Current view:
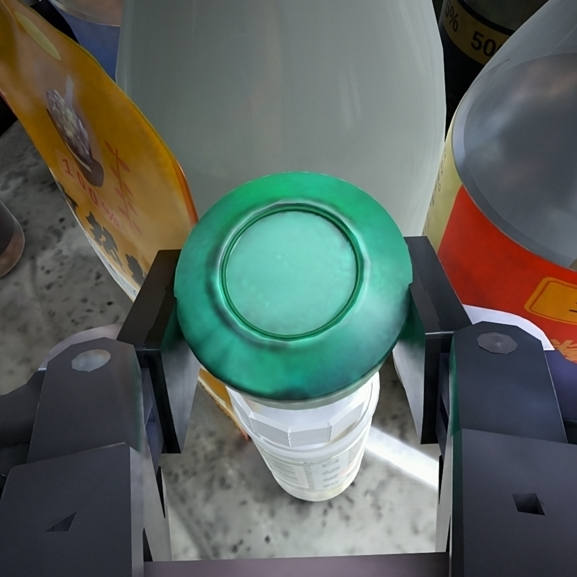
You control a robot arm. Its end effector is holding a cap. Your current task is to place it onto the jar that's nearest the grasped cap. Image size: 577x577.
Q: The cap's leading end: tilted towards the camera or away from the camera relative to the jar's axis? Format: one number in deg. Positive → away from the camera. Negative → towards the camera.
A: 7
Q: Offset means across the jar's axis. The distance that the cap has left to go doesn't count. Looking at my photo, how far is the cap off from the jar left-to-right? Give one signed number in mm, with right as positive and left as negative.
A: +0.7 mm
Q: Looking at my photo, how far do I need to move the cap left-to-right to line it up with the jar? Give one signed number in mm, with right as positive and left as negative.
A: -0.7 mm
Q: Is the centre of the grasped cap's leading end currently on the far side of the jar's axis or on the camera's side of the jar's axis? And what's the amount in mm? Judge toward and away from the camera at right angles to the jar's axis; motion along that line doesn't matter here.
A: far side, 1.7 mm
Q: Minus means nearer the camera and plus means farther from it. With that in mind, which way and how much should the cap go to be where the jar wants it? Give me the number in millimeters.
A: -1.7 mm
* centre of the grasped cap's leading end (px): (298, 305)
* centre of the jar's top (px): (298, 353)
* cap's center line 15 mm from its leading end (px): (296, 277)
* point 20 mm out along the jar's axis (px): (295, 317)
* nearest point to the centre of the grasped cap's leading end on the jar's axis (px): (295, 313)
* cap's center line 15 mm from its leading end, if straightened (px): (295, 267)
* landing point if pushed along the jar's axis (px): (301, 346)
